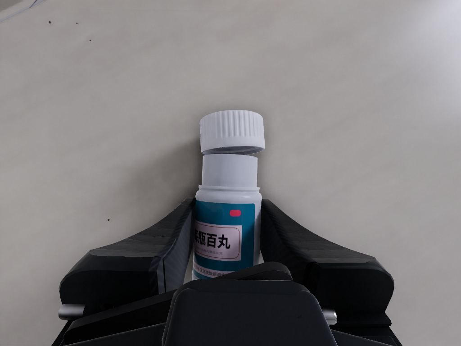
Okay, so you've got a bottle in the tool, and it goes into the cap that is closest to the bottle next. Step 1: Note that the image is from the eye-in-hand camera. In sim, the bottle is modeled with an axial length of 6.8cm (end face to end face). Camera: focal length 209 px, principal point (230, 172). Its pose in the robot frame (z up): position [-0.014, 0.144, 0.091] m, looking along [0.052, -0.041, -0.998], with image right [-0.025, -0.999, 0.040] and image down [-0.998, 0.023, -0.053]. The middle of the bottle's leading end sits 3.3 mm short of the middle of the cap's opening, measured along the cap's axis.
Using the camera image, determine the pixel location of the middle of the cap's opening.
(233, 151)
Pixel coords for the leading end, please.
(230, 157)
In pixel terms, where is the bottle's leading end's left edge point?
(203, 156)
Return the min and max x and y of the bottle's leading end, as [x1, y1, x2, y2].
[202, 153, 257, 160]
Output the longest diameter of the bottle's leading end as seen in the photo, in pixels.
55 px
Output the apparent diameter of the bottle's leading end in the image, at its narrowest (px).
7 px
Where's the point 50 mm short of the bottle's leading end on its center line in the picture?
(226, 248)
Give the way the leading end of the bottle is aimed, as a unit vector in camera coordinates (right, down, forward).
[0.04, -1.00, 0.04]
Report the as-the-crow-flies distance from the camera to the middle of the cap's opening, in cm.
11.8 cm
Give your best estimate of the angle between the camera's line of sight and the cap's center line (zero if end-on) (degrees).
81°
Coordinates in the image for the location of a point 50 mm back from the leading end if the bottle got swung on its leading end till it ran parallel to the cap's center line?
(235, 248)
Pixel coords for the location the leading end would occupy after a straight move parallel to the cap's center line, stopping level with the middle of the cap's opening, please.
(229, 151)
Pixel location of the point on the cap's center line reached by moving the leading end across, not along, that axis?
(233, 157)
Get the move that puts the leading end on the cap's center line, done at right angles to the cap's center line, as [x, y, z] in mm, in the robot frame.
[0.1, -1.7, 0.2]
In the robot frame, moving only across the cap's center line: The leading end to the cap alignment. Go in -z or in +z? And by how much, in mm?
Unclear from this view: somewhere between 5.0 mm -z and 10.0 mm +z. I'd look again from closer, or from another side.
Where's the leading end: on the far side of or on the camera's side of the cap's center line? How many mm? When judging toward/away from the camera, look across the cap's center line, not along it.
Hard to tell from this view: probably between 12.0 mm to the camera's side and 4.0 mm to the far side. I'd look again from closer, or from another side.
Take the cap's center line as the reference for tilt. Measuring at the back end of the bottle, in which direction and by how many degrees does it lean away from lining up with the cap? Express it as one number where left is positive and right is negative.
+5°
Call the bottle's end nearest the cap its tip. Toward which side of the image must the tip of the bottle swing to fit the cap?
Left
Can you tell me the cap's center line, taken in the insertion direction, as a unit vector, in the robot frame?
[1.00, 0.03, 0.00]
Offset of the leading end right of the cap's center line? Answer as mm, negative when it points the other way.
-1.7
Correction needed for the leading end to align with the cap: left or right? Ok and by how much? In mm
right, 1.7 mm
